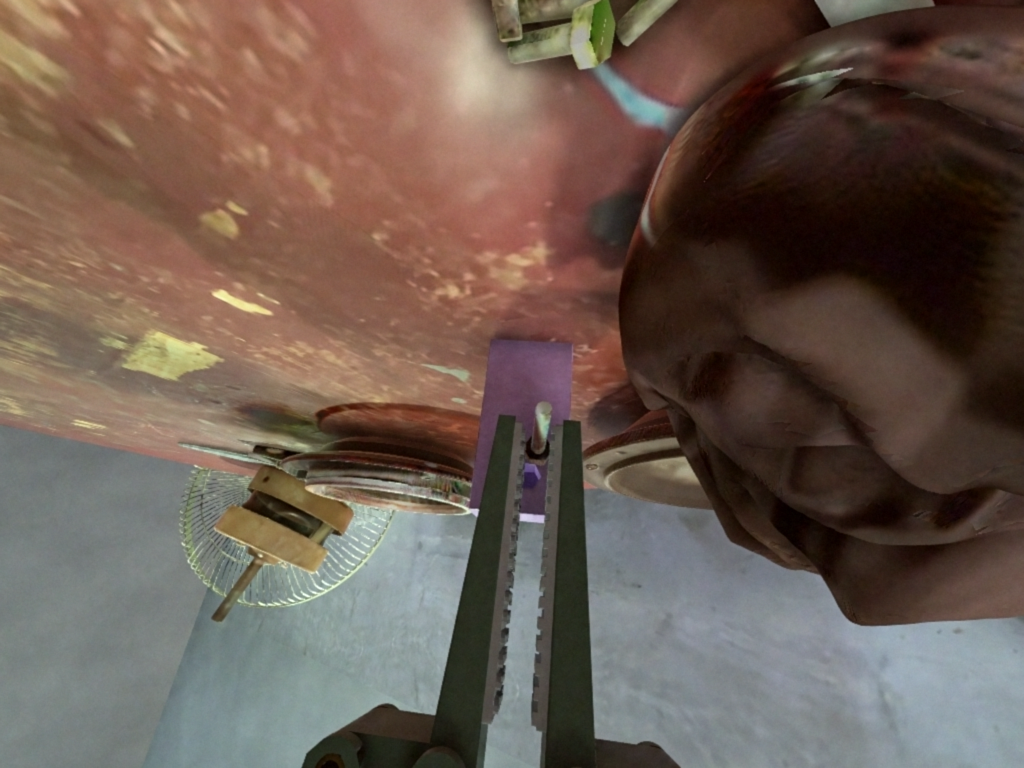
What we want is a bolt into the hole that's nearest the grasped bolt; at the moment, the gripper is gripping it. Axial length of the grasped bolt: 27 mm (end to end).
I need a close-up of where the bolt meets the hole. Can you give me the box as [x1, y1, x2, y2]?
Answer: [460, 380, 610, 530]
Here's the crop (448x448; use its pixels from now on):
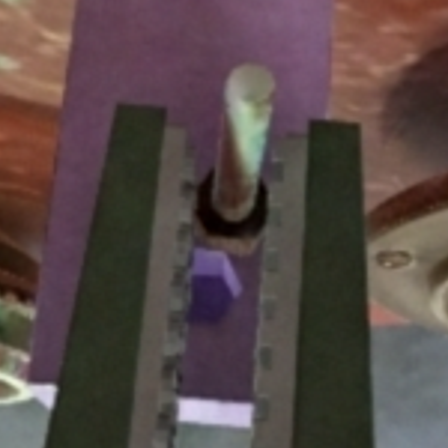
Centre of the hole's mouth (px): [199, 285]
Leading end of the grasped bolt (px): [230, 218]
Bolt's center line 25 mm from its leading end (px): [240, 93]
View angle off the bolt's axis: 25°
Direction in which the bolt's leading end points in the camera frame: [0.01, 0.57, 0.82]
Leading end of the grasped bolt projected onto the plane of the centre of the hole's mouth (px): [231, 272]
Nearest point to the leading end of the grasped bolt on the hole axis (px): [192, 233]
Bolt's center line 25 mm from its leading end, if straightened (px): [228, 142]
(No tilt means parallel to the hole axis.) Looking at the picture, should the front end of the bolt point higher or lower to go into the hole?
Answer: higher
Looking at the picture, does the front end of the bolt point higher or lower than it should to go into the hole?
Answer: lower
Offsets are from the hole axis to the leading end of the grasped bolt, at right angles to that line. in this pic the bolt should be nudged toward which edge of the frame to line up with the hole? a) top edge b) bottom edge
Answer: b
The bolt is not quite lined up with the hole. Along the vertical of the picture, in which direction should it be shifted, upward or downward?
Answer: Downward
